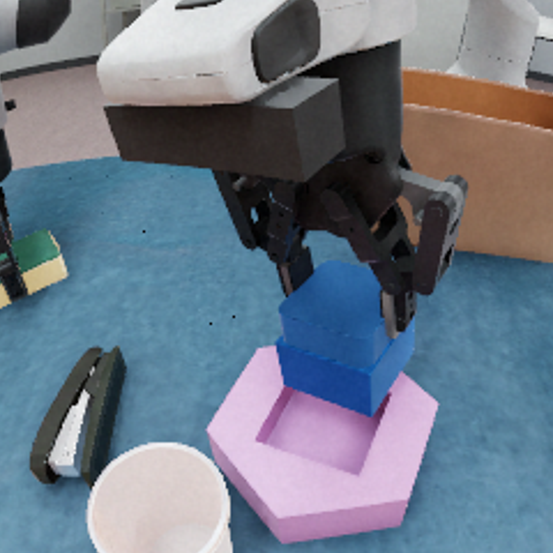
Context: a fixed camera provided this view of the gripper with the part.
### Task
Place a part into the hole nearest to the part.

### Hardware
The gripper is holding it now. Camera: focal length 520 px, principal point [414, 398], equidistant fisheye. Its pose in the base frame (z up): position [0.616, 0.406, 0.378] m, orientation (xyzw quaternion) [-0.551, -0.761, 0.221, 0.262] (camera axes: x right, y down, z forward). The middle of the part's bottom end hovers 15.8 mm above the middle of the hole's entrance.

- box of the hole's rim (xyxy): [253, 363, 391, 476]
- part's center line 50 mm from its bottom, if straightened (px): [355, 312]
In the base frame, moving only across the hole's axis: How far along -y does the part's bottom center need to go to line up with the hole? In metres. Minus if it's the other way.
0.0046
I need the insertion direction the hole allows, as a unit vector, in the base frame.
[0.00, 0.00, -1.00]
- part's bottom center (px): [349, 367]
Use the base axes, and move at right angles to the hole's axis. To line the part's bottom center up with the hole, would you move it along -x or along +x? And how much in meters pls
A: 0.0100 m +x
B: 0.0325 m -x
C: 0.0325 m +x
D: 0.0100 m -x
C
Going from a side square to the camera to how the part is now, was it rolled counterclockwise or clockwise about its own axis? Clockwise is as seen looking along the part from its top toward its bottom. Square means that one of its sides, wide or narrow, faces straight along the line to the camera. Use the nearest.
clockwise
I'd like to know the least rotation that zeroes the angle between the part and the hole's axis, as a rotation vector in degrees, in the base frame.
[-7, 1, 0]
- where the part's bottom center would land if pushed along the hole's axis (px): [348, 383]
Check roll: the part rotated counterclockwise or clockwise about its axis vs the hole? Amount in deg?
clockwise, 8°
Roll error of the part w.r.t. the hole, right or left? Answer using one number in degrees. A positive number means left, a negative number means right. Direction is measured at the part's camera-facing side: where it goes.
8
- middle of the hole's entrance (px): [325, 415]
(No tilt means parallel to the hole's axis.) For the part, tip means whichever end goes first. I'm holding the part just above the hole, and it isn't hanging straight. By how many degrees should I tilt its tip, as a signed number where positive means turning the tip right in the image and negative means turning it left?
-7°
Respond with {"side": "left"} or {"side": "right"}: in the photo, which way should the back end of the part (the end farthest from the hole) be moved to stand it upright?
{"side": "right"}
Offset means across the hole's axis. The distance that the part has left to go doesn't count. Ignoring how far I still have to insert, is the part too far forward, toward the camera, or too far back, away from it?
It's too far back.
